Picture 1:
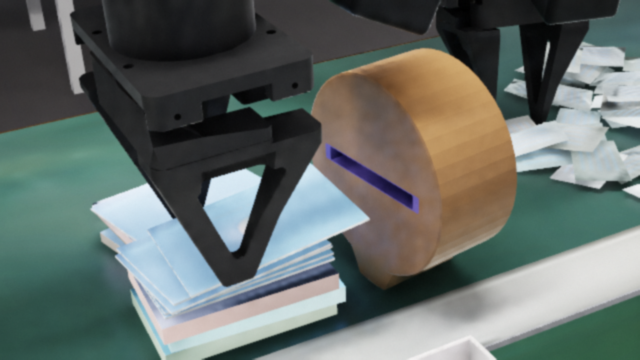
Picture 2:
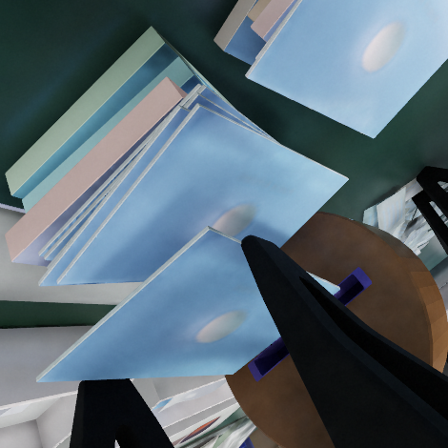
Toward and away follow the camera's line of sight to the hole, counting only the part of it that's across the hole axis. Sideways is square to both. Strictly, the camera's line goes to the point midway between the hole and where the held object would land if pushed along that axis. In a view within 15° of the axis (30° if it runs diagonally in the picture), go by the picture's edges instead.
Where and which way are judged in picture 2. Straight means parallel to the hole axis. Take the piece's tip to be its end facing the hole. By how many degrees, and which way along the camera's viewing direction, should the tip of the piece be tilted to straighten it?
5° toward the camera
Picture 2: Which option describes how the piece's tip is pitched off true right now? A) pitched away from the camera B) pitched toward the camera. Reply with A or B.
A
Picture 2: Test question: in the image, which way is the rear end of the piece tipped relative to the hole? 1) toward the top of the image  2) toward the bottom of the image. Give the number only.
1
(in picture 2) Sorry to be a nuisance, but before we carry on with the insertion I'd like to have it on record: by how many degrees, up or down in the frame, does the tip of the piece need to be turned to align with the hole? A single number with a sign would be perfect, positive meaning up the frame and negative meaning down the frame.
+9°
